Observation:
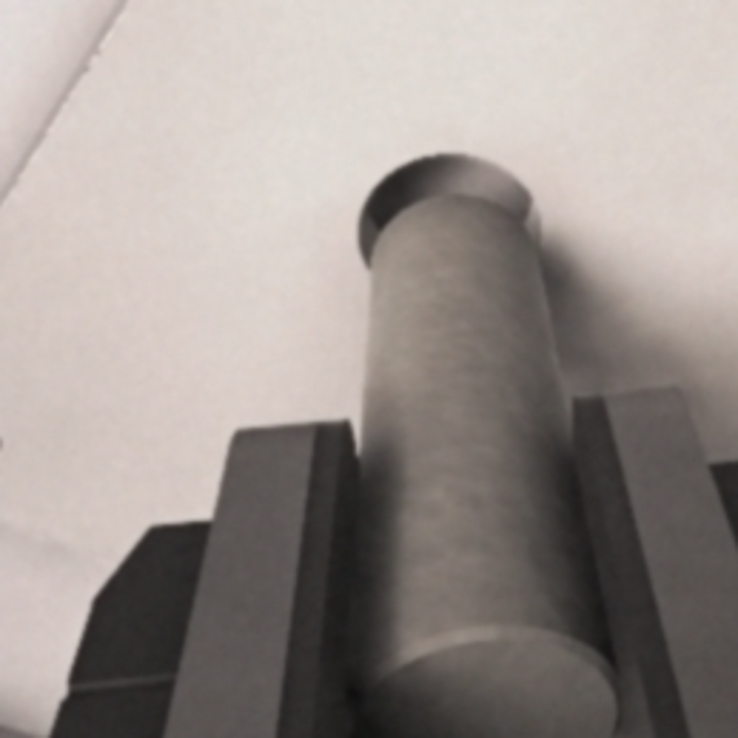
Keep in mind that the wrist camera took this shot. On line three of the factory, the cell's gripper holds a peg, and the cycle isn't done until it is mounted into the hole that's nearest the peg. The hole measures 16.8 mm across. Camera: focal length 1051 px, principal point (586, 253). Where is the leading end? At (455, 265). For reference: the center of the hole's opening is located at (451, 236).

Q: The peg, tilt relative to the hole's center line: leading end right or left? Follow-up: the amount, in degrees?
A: 0.8 degrees left
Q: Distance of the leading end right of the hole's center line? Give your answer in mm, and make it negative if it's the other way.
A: +0.3
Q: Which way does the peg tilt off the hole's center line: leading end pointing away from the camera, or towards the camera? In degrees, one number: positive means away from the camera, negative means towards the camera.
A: +1.1
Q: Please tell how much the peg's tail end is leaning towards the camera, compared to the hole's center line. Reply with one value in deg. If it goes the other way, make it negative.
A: +1.1
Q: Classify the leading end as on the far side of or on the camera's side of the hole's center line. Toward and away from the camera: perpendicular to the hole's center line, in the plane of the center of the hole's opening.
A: far side
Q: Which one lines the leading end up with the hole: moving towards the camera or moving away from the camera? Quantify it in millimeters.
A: 2.9 mm towards
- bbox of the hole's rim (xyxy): [359, 155, 541, 310]
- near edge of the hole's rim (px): (448, 155)
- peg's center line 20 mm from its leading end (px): (464, 397)
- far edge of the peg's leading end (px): (457, 332)
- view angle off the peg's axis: 31.4 degrees
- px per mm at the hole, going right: 10.8
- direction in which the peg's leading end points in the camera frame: [-0.14, -0.51, 0.85]
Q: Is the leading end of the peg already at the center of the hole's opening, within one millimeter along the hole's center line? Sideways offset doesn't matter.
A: yes
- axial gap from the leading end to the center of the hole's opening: 0.4 mm
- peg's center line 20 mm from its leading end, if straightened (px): (460, 401)
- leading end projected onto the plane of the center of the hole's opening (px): (455, 262)
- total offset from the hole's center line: 2.9 mm
